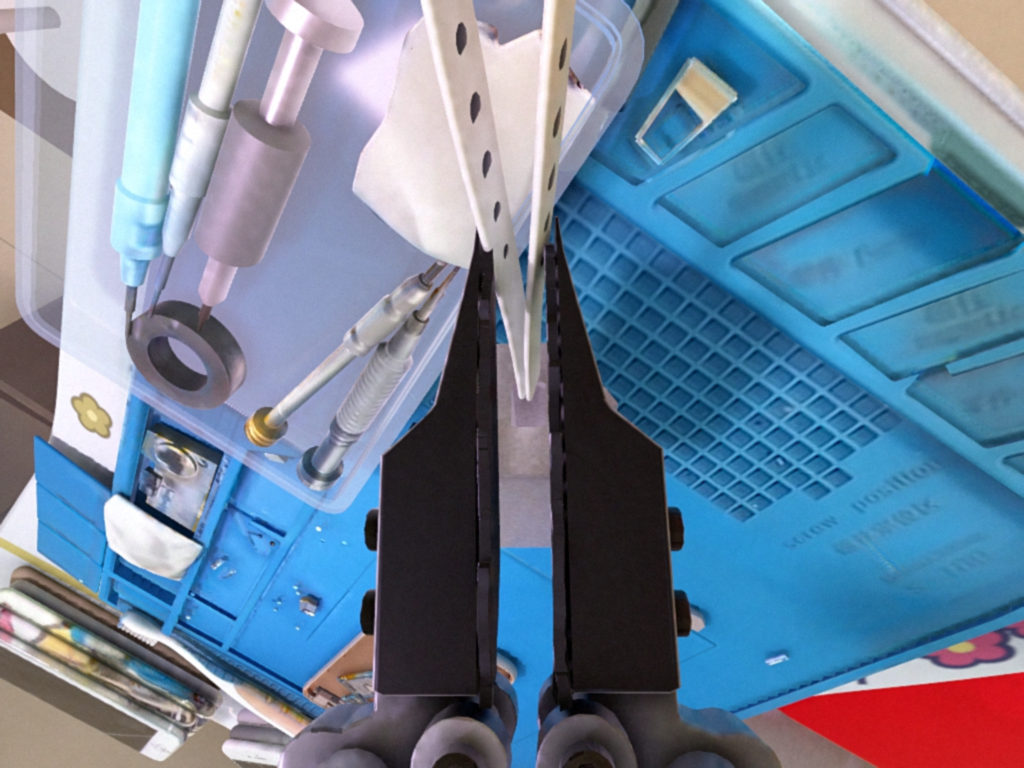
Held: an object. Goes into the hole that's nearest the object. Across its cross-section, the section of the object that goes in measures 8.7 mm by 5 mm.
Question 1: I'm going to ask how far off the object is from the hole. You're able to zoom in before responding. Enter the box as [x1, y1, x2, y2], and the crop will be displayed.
[460, 290, 630, 460]
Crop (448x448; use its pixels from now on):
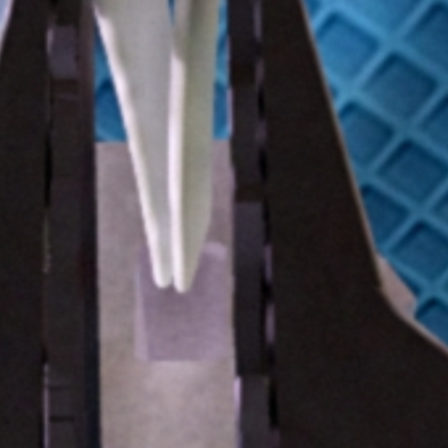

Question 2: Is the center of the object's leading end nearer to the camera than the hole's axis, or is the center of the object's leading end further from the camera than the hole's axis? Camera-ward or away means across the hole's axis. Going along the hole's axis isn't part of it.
further

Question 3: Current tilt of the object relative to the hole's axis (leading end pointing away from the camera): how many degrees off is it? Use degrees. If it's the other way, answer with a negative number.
4

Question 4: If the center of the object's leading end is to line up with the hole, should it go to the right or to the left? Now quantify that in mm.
0.4 mm left

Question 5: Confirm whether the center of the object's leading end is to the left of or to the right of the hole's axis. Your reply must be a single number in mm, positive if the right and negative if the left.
0.4

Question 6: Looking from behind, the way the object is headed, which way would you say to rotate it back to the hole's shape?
Counterclockwise.

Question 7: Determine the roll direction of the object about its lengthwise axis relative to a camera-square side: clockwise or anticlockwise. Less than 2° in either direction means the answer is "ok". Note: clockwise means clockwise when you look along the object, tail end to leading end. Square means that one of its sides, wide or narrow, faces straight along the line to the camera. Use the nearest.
clockwise
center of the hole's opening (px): (181, 300)
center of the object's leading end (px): (183, 249)
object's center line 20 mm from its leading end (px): (174, 113)
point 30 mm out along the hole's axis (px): (164, 66)
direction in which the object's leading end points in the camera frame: [0.06, 0.47, 0.88]
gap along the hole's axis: 2.7 mm
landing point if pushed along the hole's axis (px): (184, 266)
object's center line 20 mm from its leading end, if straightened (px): (173, 96)
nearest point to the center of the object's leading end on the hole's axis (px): (180, 283)
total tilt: 4°
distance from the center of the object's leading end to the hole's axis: 3.2 mm
